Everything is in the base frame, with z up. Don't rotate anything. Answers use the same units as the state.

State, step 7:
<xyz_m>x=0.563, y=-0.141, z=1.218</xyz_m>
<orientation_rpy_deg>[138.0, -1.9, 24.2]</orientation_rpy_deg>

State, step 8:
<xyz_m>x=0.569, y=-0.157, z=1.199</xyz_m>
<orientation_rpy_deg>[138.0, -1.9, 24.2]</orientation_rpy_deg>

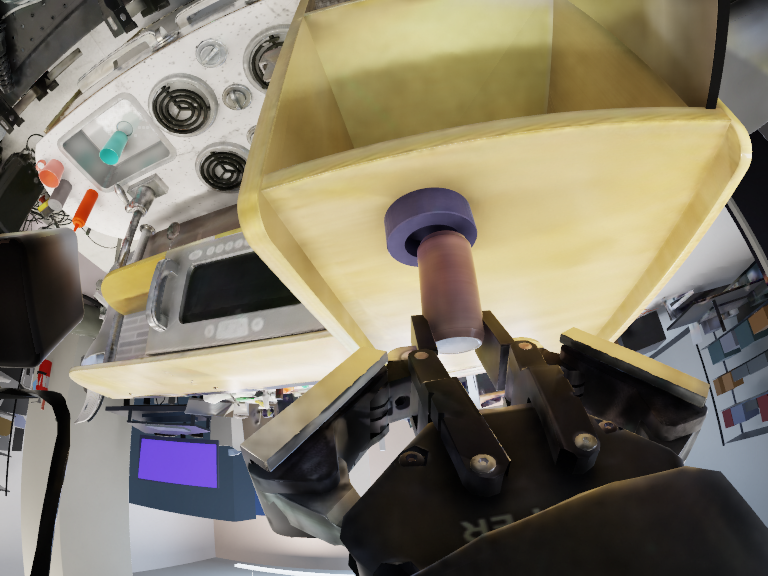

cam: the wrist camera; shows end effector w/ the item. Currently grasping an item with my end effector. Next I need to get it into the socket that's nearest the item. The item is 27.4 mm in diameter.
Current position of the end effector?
x=0.569, y=-0.157, z=1.199
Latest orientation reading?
[138.0, -1.9, 24.2]
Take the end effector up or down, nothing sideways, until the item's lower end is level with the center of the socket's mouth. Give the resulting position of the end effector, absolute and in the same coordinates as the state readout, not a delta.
x=0.569, y=-0.157, z=1.198
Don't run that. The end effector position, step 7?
x=0.563, y=-0.141, z=1.218
